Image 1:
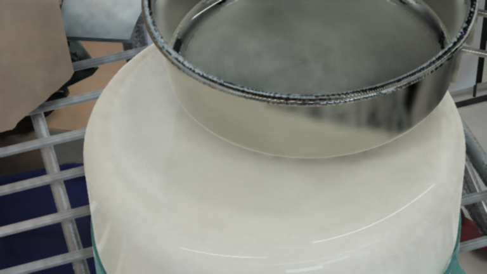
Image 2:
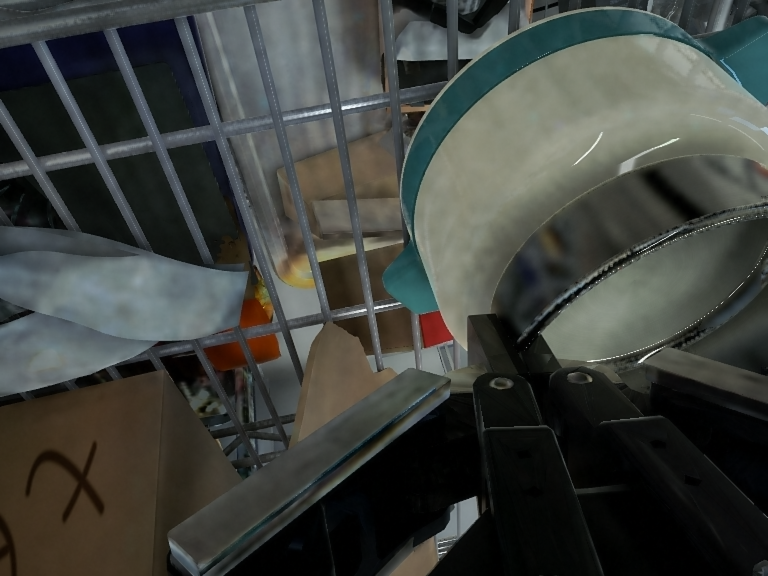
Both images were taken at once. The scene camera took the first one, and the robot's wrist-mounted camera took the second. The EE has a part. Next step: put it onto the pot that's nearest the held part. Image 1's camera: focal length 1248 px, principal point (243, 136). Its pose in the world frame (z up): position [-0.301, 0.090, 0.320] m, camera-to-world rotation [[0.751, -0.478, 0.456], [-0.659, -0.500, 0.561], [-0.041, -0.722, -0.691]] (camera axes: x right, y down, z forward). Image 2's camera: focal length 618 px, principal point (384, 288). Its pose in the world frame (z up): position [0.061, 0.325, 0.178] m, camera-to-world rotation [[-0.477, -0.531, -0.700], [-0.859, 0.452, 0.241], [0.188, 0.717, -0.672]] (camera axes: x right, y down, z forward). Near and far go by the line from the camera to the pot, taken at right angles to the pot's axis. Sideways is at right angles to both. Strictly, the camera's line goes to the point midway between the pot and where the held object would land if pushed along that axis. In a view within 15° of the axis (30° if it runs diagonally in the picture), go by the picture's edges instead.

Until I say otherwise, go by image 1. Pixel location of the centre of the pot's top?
(269, 116)
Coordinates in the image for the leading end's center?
(309, 63)
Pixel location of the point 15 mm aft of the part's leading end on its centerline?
(309, 25)
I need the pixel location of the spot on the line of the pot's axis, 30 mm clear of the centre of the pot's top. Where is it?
(266, 41)
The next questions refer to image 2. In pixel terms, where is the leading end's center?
(632, 276)
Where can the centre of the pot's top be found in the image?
(625, 280)
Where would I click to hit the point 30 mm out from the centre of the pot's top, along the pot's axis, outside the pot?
(672, 353)
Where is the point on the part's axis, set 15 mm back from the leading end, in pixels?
(657, 314)
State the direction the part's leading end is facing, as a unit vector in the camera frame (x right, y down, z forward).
[-0.19, -0.72, 0.67]
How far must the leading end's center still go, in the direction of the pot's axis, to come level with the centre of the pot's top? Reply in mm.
12 mm
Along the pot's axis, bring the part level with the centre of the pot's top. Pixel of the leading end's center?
(615, 249)
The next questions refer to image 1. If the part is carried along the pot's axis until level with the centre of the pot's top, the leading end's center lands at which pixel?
(309, 91)
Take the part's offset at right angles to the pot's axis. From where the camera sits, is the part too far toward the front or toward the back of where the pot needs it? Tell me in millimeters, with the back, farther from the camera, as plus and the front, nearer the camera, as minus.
+11 mm
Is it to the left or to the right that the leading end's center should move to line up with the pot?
left
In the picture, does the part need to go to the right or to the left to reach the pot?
It needs to go to the left.
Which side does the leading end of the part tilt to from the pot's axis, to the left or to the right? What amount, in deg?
0°
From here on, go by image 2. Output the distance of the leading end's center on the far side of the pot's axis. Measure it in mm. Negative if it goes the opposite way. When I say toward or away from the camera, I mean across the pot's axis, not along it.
-17
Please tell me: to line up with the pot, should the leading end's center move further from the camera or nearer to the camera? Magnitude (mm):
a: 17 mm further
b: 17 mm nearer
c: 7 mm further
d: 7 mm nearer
a
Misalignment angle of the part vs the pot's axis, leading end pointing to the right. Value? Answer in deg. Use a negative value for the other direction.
0
